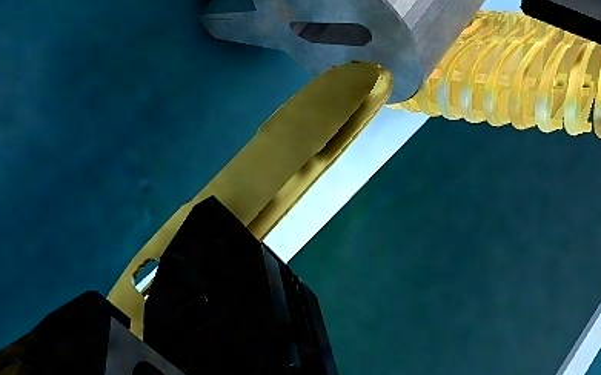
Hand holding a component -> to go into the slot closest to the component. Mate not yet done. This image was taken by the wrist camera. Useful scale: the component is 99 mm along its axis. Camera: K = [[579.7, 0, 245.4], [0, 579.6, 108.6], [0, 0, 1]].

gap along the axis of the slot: 2.8 mm
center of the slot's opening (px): (329, 33)
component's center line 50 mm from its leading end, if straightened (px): (265, 201)
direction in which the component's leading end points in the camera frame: [0.68, -0.68, 0.27]
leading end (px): (372, 65)
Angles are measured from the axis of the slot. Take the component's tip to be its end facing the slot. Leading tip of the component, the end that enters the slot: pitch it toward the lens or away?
Away
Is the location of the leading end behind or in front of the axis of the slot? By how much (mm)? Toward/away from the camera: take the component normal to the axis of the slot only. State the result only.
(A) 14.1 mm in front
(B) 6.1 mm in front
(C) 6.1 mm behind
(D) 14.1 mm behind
B
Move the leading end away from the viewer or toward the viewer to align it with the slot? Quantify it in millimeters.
away, 6.1 mm
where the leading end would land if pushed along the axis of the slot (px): (377, 58)
